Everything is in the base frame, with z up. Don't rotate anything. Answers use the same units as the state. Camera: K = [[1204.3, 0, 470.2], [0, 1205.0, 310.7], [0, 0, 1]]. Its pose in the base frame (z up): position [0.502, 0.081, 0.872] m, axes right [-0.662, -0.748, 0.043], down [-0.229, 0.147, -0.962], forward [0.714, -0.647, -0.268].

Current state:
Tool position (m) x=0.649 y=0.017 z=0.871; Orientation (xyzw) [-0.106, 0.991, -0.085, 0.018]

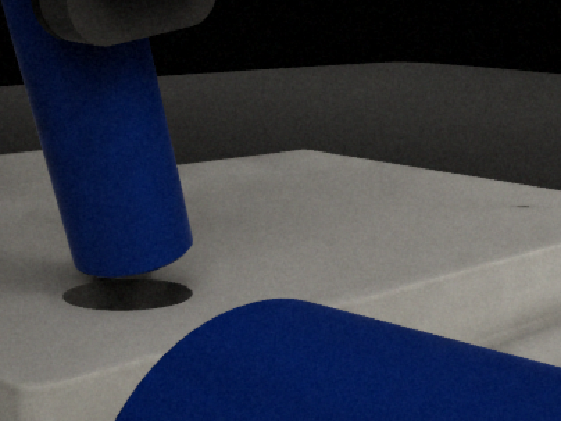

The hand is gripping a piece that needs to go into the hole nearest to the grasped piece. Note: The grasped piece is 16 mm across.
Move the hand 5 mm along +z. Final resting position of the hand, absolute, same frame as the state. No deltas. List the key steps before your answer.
Now at x=0.649 y=0.017 z=0.871
Move by x=0.000 y=0.000 z=0.005
x: 0.649 + 0.000 = 0.649
y: 0.017 + 0.000 = 0.017
z: 0.871 + 0.005 = 0.876
=> x=0.649 y=0.017 z=0.876
